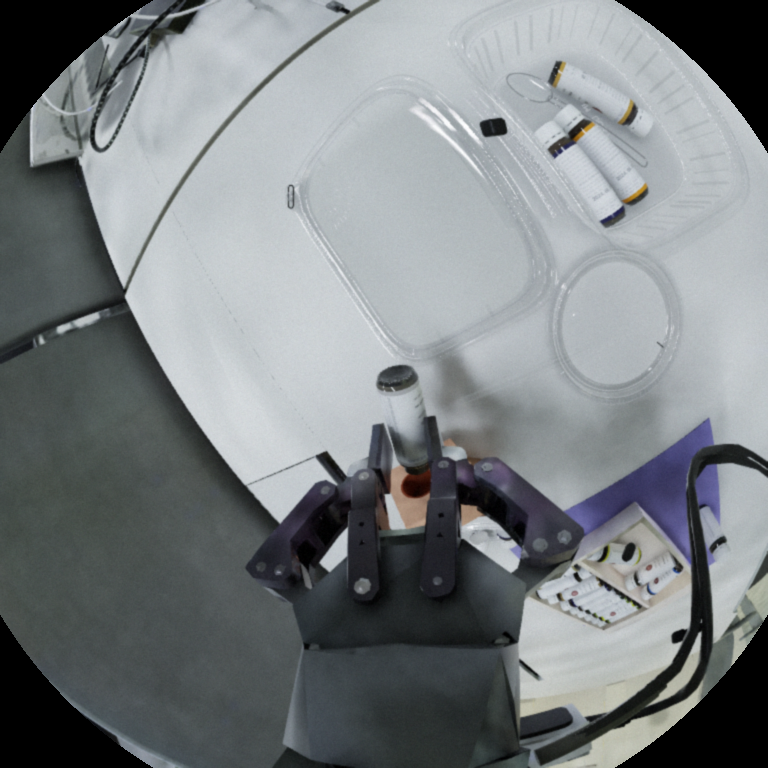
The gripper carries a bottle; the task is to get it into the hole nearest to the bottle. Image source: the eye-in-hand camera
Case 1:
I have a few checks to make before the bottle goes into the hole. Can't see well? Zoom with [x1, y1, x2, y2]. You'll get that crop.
[300, 350, 510, 560]
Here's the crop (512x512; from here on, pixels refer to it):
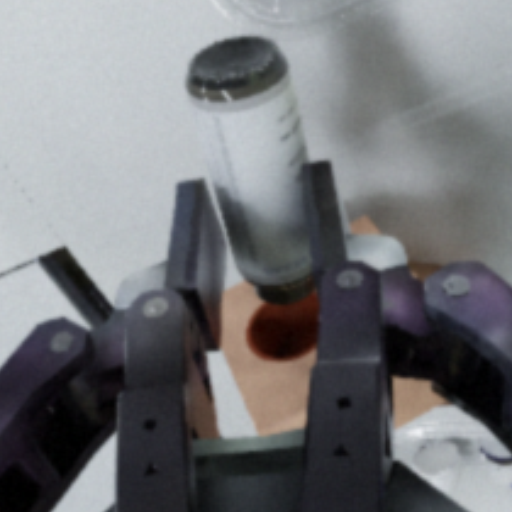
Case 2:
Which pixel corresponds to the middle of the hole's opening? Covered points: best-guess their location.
(289, 324)
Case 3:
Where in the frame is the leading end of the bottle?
(286, 280)
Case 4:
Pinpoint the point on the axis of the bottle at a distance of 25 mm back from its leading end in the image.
(270, 211)
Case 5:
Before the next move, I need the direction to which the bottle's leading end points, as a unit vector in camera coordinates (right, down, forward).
[0.23, 0.85, 0.48]
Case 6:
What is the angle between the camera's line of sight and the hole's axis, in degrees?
43
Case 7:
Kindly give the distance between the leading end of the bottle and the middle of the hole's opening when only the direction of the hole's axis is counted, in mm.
25.2
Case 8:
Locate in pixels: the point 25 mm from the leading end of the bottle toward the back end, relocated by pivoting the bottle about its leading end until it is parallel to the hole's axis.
(254, 216)
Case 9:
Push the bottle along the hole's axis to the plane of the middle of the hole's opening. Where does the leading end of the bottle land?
(313, 334)
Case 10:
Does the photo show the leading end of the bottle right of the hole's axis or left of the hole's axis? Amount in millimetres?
4.9 mm right
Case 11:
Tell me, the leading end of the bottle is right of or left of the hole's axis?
Right
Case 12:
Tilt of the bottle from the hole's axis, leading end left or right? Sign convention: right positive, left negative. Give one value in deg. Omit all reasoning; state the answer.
-9
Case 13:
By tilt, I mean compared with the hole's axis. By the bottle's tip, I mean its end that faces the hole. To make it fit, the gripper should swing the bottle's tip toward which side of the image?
Right
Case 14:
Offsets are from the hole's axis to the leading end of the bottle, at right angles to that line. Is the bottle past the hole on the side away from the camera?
No
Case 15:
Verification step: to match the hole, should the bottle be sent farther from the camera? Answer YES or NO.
YES
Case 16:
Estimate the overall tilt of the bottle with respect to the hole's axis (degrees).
9
